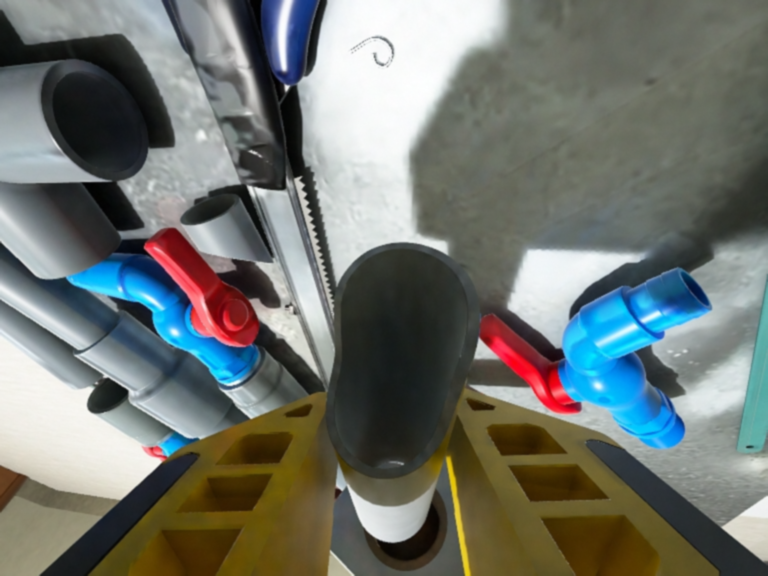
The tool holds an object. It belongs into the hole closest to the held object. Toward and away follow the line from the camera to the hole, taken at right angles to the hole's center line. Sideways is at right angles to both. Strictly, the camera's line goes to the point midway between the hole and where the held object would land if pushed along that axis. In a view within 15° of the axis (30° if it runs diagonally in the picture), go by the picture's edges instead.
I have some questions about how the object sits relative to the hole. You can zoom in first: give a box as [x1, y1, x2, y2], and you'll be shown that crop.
[280, 266, 590, 576]
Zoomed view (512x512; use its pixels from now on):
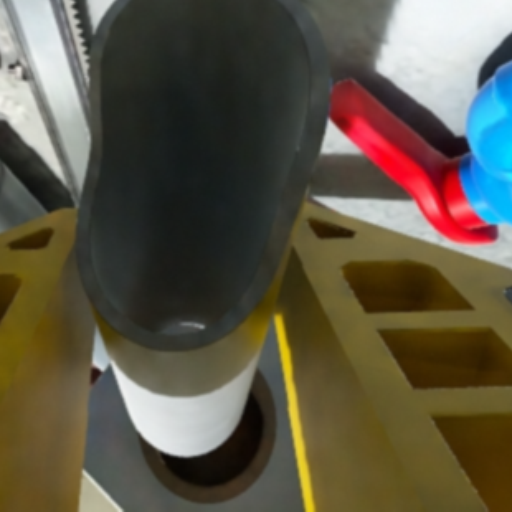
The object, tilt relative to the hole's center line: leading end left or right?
left
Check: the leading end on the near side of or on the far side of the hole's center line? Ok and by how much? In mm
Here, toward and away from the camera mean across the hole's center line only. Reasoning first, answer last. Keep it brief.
Leading end at (185,382), hole at (206,415)
Gap along the axis ≈ 21.3 mm
Pushed straight in, it lands at (196,410)
Its miss has a component of 8.8 px to the far side
Scale that way ≈ 4.57 px/mm
Offset = 8.8 / 4.57 = 1.9 mm
=> far side, 1.9 mm
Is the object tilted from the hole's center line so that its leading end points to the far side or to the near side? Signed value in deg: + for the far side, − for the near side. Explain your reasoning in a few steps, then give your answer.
Leading end at (185,382)
50 mm back along its center line: (183,303)
If it were straight, that would be at (147,281)
The difference has a component of 32.5 px to the near side
At about 5.93 px/mm, that's 32.5 / 5.93 = 5.5 mm
Its rear end leans asin(5.5 / 50) = 6° that way, so its leading end points to the far side
=> +6
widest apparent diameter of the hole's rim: 132 px
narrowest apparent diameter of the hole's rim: 113 px
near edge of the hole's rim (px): (229,481)
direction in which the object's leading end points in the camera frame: [0.02, 0.69, 0.73]
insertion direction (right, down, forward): [0.14, 0.73, 0.67]
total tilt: 8°
